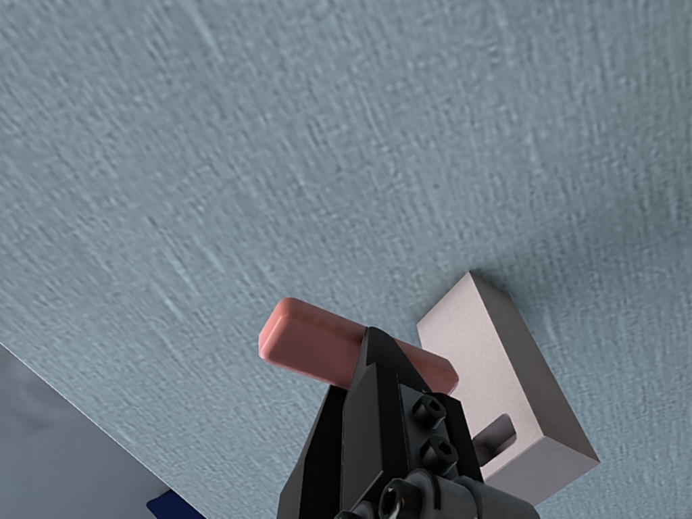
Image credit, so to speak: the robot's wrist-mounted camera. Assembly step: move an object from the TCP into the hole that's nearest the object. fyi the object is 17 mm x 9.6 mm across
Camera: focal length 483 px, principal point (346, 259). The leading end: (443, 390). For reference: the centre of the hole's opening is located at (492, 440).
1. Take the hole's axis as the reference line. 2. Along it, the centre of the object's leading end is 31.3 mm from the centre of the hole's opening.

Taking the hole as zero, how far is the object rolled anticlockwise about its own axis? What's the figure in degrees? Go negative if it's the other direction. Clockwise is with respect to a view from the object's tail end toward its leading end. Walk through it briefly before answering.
Across its leading end, its midline runs from (428, 408) to (458, 370)
Matched to the hole, that would run from (427, 405) to (459, 373)
So it's rolled about 9° anticlockwise
Answer: 9
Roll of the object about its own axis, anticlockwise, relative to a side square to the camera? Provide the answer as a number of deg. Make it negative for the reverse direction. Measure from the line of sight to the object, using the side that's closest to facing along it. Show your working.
Across its leading end, its midline runs from (428, 408) to (458, 370)
Square to the camera, that would run from (435, 415) to (451, 364)
So it's rolled about 30° clockwise
Answer: -30
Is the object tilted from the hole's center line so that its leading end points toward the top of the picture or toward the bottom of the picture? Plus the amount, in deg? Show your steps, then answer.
Leading end at (443, 390)
50 mm back along its center line: (294, 335)
If it were straight, that would be at (299, 320)
The difference has a component of 15.6 px toward the bottom of the picture
At about 3.89 px/mm, that's 15.6 / 3.89 = 4.0 mm
Its tail end leans asin(4.0 / 50) = 5° that way, so its leading end points toward the top of the picture
Answer: 5 deg up
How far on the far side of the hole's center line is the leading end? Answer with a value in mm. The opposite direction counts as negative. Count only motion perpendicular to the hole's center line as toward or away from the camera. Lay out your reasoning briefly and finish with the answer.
Leading end at (443, 390), hole at (492, 440)
Gap along the axis ≈ 31.3 mm
Pushed straight in, it lands at (517, 426)
Its miss has a component of 17.8 px nearer to the camera
Scale that way ≈ 2.34 px/mm
Offset = 17.8 / 2.34 = 7.6 mm
Answer: -7.6
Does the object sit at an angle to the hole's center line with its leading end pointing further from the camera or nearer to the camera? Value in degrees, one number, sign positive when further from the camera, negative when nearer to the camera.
1
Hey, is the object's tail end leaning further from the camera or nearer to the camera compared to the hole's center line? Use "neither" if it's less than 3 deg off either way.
neither
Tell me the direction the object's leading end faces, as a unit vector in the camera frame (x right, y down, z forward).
[0.84, 0.39, 0.37]
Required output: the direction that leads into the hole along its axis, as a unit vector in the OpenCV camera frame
[0.82, 0.46, 0.34]
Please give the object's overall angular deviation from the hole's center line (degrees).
5
